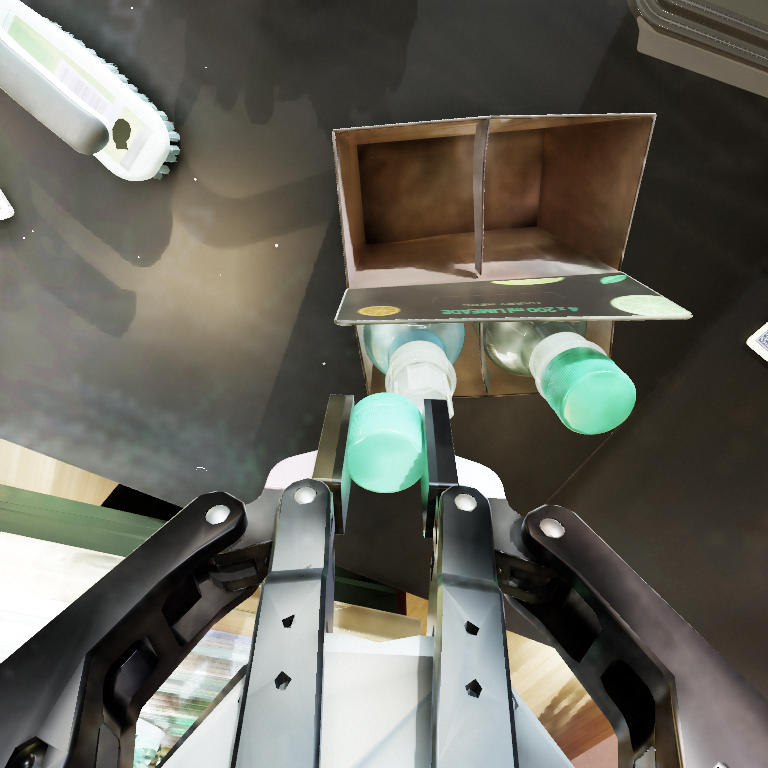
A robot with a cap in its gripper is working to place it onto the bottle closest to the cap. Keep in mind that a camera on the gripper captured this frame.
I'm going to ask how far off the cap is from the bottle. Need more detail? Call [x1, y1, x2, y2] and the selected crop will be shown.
[290, 350, 520, 580]
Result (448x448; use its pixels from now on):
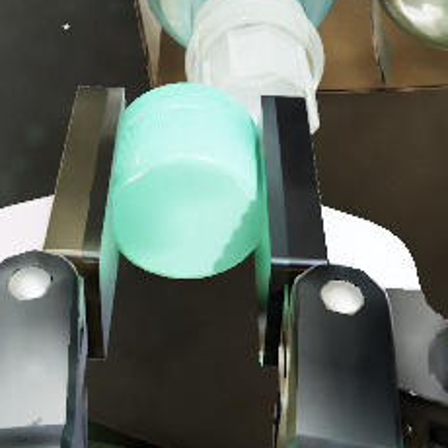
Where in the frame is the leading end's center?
(186, 143)
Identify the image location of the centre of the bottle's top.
(262, 115)
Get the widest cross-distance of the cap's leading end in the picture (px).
145
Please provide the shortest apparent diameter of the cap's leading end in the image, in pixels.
116
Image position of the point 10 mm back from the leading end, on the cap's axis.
(186, 181)
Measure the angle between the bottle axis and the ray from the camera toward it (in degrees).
31
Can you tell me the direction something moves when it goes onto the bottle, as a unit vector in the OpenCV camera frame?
[0.01, -0.46, 0.89]
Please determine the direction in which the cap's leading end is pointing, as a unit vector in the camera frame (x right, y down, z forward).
[0.01, -0.52, 0.86]
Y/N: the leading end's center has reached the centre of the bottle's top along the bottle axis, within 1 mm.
No
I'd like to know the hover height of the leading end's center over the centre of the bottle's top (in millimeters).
5
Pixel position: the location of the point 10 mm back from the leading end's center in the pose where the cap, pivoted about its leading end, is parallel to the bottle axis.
(186, 177)
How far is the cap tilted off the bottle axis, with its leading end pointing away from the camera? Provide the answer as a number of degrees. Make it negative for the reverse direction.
-4
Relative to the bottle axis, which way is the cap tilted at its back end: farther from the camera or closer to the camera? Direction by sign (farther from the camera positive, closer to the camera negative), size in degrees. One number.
4
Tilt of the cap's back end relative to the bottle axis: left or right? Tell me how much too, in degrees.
1 degree left
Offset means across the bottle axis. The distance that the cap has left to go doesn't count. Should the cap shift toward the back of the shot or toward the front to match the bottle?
Toward the front
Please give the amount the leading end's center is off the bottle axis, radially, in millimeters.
13
